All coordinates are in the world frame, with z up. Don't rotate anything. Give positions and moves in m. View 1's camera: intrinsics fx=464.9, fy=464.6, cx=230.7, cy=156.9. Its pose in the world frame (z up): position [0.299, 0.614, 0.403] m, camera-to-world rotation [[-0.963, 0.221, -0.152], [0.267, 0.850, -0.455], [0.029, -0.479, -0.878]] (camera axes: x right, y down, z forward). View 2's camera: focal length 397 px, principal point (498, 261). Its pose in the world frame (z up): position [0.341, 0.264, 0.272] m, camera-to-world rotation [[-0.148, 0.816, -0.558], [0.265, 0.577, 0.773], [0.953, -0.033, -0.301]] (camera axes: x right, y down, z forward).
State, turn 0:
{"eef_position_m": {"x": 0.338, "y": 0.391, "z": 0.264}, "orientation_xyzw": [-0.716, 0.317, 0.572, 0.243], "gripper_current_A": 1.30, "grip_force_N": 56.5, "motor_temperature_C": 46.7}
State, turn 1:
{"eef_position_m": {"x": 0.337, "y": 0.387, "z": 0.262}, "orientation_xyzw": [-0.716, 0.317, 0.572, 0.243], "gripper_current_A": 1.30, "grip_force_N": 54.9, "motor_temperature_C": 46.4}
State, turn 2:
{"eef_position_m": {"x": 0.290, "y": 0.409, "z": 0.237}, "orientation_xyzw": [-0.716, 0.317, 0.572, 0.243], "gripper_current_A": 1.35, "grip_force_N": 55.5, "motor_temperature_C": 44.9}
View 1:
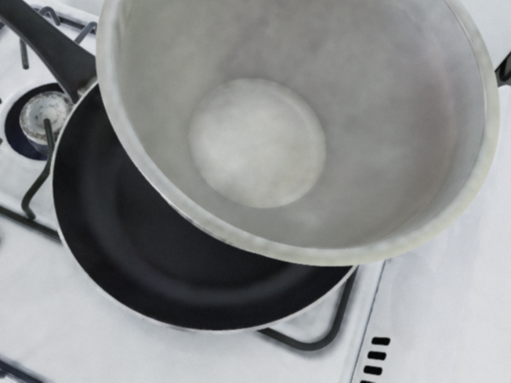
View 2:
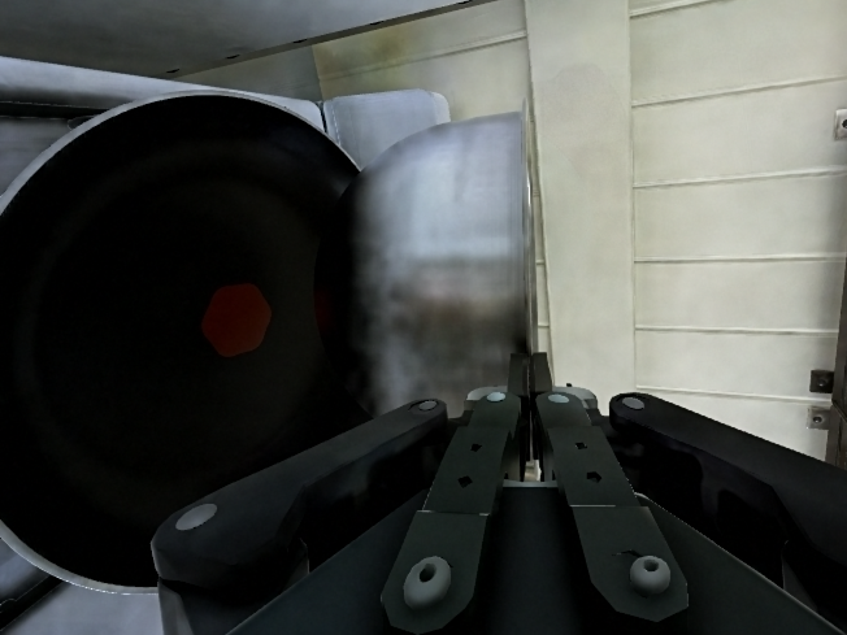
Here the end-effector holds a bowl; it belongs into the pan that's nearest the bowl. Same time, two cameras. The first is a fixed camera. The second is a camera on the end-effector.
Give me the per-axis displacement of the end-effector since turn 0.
{"x": -0.048, "y": 0.018, "z": -0.027}
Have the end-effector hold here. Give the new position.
{"x": 0.290, "y": 0.409, "z": 0.237}
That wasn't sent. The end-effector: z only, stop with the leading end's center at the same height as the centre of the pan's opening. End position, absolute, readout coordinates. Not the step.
{"x": 0.290, "y": 0.409, "z": 0.204}
